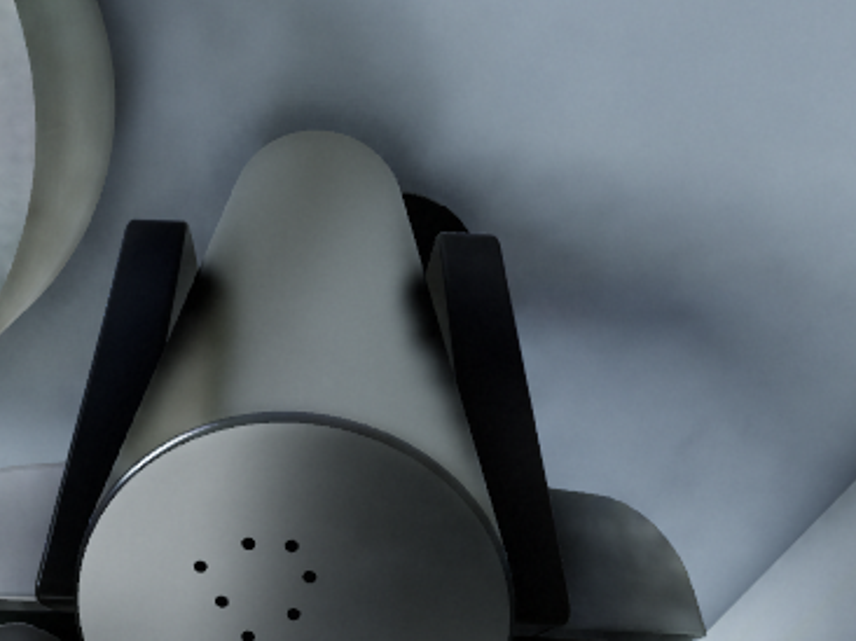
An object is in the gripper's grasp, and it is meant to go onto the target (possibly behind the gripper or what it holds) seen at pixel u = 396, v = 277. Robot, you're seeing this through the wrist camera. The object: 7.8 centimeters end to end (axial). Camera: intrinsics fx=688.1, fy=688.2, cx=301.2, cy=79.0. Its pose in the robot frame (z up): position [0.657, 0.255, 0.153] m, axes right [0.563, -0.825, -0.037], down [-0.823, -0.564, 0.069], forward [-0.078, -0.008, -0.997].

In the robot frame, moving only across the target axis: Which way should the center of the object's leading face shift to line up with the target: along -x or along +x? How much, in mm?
-x, 2.8 mm
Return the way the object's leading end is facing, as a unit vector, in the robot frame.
[0.09, 0.05, -0.99]
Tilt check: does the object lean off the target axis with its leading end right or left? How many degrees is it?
Right, 1°
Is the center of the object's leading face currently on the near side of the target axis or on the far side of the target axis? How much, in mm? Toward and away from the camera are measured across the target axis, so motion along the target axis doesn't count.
Near side, 15.8 mm
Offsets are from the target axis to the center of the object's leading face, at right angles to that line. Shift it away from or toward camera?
Away
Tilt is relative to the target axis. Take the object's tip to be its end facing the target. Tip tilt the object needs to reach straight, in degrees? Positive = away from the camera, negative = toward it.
+6°
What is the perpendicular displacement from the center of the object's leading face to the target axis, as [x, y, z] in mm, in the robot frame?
[-2.8, -20.3, 0.0]
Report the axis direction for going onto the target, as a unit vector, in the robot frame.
[0.00, 0.00, -1.00]
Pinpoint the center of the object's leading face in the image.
[316, 214]
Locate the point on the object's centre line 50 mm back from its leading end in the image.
[306, 380]
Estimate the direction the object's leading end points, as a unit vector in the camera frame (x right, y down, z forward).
[0.04, -0.17, 0.98]
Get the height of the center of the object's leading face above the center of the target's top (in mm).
6.4 mm
